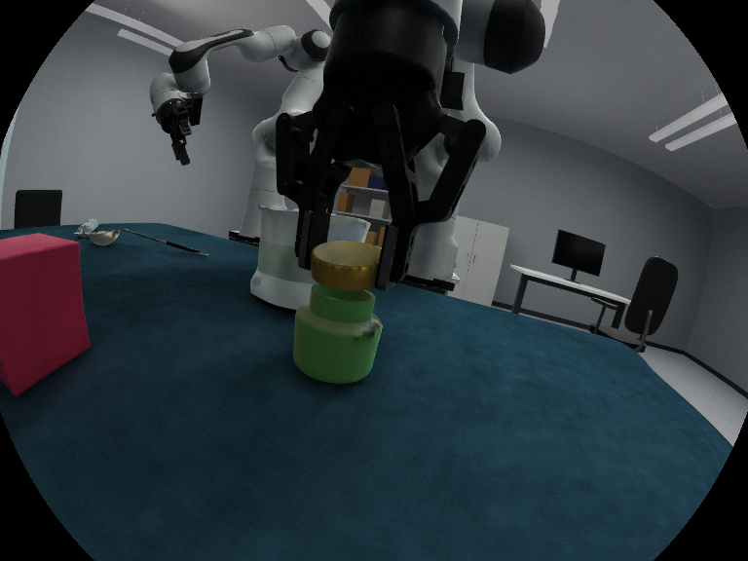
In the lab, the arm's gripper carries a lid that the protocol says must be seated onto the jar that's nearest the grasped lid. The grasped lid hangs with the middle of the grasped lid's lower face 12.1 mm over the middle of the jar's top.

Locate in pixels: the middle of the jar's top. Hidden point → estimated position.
(343, 291)

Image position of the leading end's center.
(347, 273)

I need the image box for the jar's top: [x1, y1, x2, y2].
[311, 282, 375, 302]

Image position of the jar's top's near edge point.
(342, 301)

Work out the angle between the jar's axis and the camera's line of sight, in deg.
75°

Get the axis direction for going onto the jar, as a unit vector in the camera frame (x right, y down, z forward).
[-0.18, 0.96, 0.20]

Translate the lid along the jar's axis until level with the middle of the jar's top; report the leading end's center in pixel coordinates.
(344, 292)

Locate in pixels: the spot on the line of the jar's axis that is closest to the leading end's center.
(346, 273)

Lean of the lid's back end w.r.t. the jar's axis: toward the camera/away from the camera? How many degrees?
toward, 13°

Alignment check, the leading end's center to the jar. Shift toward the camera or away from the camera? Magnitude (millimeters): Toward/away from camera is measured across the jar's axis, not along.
Can't tell exactly from this view: somewhere between 3.0 mm toward and 9.0 mm away. I'd look again from closer, or from another side.

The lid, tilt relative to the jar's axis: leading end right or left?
right
